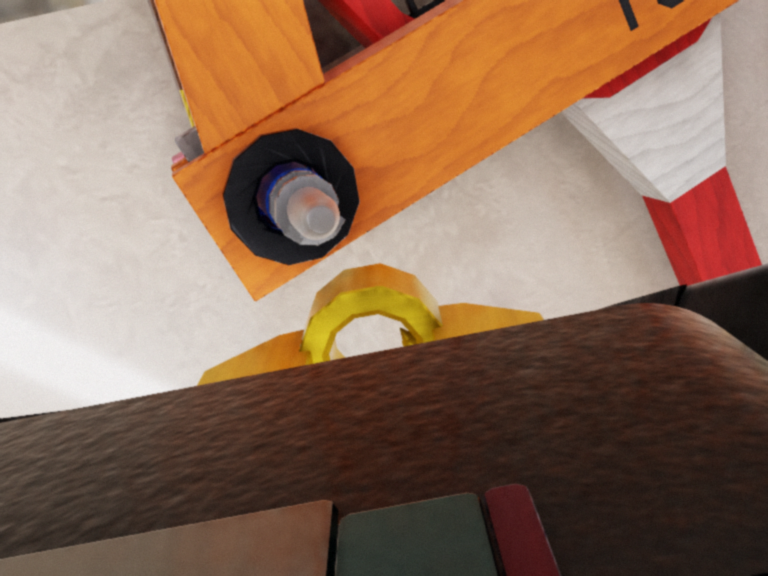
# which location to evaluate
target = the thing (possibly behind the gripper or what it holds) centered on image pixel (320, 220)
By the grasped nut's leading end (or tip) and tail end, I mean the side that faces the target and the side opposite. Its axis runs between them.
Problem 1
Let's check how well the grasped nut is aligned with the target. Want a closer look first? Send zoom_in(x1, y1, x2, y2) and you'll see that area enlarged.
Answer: zoom_in(140, 70, 520, 450)
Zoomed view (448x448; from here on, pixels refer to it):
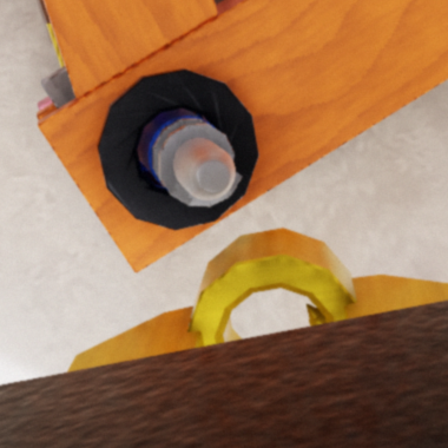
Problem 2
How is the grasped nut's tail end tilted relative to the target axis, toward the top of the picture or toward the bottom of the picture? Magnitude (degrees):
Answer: Down, 1°
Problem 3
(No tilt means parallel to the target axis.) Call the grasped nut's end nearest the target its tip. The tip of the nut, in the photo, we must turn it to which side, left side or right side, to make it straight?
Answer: left
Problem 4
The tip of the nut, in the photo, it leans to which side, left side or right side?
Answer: right
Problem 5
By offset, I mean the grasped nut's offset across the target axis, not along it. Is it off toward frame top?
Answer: No
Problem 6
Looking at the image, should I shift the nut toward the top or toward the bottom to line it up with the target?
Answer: Shift it toward the top of the image.
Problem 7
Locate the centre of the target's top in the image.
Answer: [212, 176]
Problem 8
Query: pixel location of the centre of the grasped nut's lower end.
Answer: [276, 305]
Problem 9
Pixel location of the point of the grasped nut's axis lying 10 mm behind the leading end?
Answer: [276, 330]
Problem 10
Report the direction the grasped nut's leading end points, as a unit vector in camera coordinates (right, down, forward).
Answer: [-0.01, -0.27, 0.96]
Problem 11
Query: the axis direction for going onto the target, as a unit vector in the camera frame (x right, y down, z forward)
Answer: [-0.28, -0.25, 0.92]
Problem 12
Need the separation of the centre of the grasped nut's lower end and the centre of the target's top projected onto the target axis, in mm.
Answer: 8.7 mm
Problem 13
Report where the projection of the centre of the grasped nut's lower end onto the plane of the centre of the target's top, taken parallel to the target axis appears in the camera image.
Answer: [260, 288]
